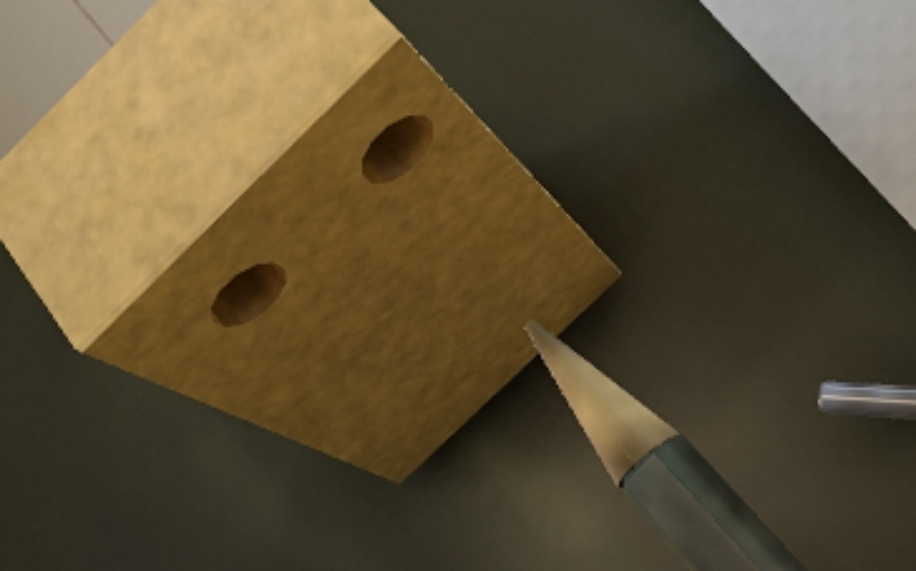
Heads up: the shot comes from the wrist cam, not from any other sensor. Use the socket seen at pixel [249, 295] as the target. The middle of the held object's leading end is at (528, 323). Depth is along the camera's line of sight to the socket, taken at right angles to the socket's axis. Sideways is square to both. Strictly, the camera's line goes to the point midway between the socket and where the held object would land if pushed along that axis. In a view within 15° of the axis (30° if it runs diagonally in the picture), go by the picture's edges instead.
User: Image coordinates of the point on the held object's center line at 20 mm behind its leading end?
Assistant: (683, 494)
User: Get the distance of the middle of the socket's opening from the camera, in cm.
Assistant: 13.5 cm
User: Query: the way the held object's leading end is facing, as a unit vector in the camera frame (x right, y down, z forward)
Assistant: [-0.61, -0.70, 0.37]
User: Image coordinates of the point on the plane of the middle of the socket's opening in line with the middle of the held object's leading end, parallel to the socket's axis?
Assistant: (402, 183)
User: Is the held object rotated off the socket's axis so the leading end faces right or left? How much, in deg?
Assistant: 0°
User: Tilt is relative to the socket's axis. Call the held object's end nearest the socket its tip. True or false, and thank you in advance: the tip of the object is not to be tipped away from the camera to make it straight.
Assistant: False
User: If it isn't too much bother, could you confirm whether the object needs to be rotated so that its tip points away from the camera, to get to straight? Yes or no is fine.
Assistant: Yes
